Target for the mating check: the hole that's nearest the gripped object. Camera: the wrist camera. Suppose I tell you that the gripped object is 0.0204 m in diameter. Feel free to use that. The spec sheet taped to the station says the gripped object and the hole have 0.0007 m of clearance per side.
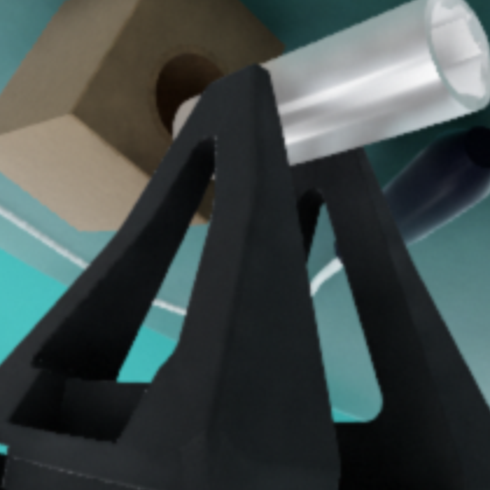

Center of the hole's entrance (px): [195, 100]
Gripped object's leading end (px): [203, 138]
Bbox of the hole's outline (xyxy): [155, 53, 232, 149]
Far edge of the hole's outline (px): [230, 92]
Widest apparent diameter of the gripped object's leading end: 84 px
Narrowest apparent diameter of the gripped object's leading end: 63 px
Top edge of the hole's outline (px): [183, 53]
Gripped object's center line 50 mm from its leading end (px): [392, 74]
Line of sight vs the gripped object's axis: 42°
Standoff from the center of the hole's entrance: 4.1 mm
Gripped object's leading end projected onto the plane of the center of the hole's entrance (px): [191, 141]
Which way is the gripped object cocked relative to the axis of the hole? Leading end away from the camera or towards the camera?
Towards
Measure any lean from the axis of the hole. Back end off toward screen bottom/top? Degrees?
Toward screen top, 3°
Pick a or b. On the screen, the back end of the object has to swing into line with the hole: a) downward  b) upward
a
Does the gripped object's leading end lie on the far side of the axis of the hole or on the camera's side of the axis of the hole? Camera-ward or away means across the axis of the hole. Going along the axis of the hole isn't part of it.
Camera's side
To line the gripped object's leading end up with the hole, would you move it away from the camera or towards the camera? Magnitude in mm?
Away, 3.9 mm
